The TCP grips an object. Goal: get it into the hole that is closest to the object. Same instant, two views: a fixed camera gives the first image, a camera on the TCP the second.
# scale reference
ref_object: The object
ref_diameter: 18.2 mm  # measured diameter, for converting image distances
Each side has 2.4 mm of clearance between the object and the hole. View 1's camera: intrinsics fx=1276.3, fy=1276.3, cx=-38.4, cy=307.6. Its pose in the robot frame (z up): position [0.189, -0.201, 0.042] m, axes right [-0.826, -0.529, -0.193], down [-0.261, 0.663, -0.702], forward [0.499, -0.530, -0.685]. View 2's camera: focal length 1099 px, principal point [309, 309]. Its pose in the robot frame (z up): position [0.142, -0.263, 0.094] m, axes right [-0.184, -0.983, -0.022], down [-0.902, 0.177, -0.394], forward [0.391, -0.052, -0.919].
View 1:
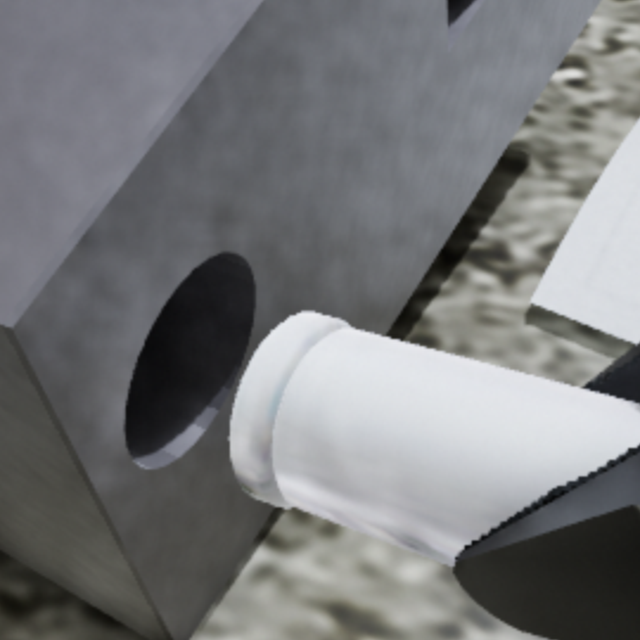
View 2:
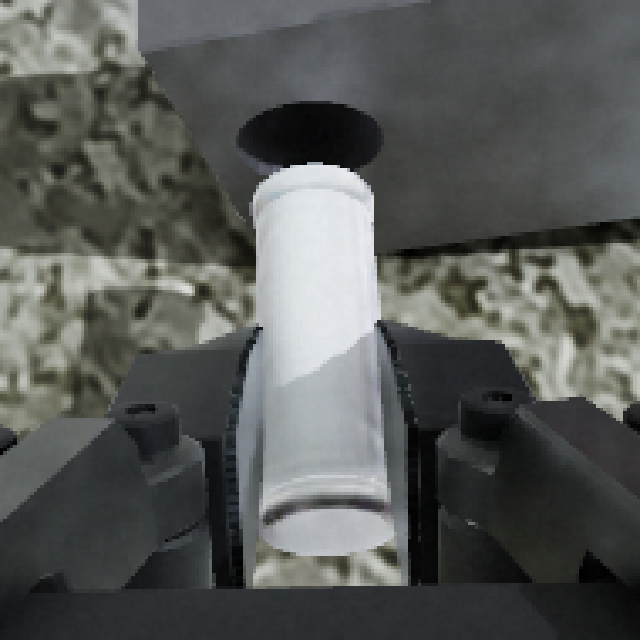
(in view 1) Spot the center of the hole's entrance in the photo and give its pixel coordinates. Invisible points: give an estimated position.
[193, 362]
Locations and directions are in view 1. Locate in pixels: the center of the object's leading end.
[281, 404]
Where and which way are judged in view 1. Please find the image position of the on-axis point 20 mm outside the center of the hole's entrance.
[381, 445]
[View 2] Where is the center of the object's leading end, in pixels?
[312, 200]
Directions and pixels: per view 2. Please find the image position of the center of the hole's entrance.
[309, 143]
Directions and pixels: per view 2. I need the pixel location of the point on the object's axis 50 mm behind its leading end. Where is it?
[328, 509]
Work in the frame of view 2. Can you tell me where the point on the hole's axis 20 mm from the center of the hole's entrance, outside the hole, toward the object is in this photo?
[315, 259]
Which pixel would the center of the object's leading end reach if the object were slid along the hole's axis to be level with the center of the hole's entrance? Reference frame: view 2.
[309, 145]
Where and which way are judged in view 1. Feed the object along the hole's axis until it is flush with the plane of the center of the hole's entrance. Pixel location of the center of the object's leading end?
[193, 365]
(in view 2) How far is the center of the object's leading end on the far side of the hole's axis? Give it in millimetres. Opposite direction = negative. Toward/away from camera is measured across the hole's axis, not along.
0.4
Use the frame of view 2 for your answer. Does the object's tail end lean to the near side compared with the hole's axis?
yes
